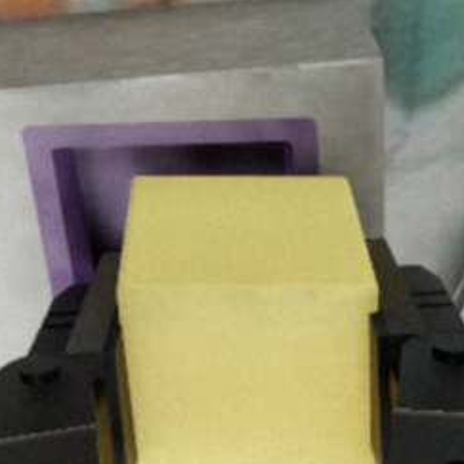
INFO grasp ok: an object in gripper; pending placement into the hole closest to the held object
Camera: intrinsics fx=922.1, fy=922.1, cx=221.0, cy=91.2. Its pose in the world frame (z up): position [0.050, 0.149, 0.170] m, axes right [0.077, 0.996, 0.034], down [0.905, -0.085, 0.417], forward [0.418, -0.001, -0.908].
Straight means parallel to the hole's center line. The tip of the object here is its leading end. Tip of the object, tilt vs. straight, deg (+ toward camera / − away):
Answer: -4°
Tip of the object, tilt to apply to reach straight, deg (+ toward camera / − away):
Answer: 4°
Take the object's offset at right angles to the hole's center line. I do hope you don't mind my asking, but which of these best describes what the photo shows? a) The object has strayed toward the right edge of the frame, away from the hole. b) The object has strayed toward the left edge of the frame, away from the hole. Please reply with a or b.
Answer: a
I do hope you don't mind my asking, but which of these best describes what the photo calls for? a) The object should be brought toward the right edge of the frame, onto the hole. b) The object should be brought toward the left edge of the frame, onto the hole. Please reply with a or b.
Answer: b
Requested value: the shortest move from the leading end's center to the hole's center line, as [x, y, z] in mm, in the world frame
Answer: [-3.7, -10.5, 0.0]
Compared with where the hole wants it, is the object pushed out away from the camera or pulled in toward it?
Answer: Pushed out
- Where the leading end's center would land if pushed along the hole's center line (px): [244, 257]
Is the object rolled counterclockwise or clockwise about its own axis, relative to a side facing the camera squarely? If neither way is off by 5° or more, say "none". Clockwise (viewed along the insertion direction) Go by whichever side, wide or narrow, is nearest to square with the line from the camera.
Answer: none
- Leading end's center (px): [245, 268]
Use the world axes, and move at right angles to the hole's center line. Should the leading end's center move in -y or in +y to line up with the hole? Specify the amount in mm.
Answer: -y, 10 mm
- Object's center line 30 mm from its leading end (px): [249, 378]
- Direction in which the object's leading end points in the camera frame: [0.00, -0.35, 0.94]
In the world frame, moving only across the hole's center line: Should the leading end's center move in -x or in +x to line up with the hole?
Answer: -x
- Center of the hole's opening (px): [183, 245]
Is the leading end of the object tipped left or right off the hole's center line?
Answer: Right
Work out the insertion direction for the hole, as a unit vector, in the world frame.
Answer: [0.00, 0.00, -1.00]
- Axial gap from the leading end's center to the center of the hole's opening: 3 mm
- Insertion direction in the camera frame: [-0.03, -0.42, 0.91]
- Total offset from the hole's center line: 11 mm
